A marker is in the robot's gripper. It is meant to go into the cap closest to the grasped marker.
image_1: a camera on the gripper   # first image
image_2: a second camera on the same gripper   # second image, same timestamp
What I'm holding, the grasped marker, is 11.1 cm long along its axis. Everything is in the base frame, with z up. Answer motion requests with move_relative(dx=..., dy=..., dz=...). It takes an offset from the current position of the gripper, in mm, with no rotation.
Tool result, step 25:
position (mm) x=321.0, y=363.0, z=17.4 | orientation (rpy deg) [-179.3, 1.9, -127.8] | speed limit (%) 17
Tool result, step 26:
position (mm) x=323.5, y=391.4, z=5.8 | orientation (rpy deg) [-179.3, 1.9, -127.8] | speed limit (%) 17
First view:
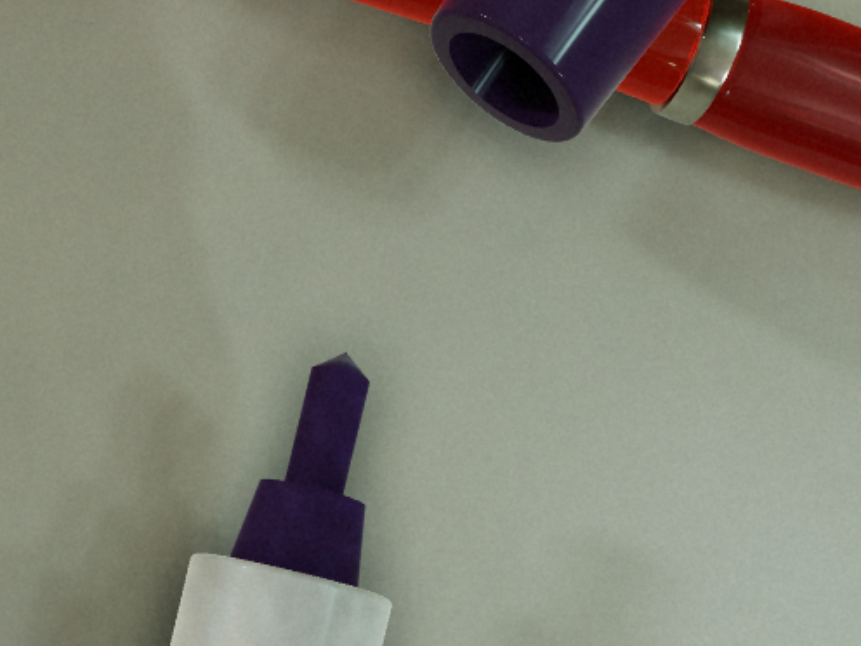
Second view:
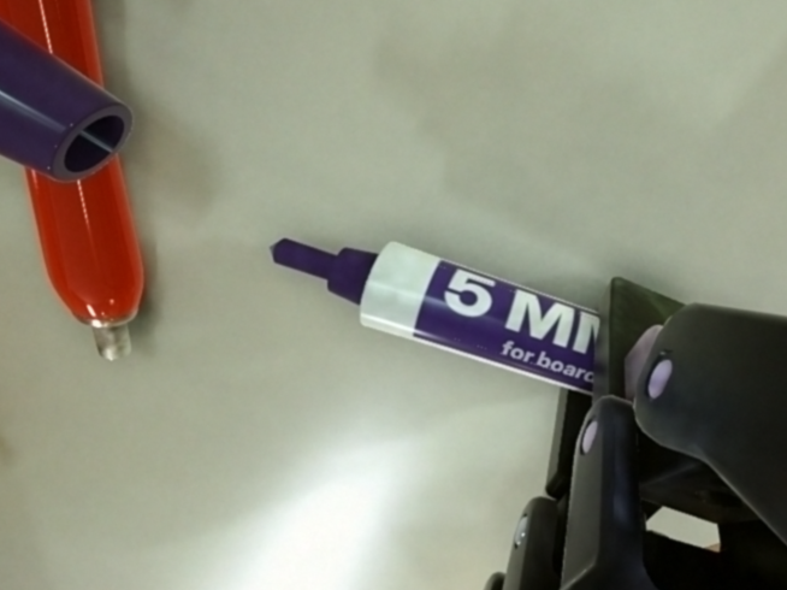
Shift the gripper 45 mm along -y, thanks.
move_relative(dx=0.0, dy=-45.0, dz=0.0)
